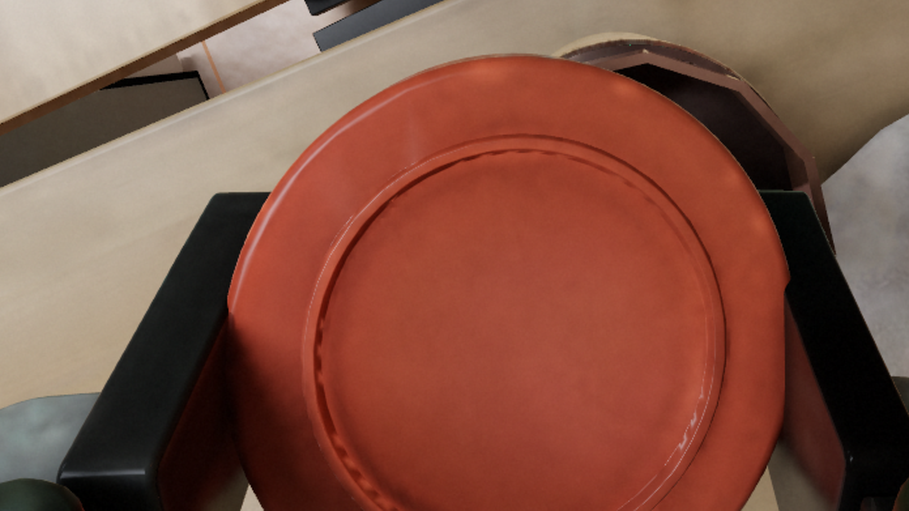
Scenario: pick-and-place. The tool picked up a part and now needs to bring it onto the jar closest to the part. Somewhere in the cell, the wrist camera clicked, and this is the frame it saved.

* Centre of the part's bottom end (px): (511, 300)
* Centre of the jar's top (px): (640, 246)
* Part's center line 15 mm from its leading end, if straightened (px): (495, 349)
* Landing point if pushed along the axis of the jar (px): (523, 267)
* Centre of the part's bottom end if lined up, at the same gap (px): (644, 277)
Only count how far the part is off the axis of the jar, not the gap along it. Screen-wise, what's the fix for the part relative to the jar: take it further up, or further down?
Take it further up on the screen.
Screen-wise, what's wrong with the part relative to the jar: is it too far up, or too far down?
It's too far down on the screen.
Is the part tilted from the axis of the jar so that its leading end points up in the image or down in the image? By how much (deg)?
Down, 4°
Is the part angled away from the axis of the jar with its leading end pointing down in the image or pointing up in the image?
Down
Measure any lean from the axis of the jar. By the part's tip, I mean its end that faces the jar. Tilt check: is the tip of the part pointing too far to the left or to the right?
left
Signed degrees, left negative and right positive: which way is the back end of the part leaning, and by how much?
+7°
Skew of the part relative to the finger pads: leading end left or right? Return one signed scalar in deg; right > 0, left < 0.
-2
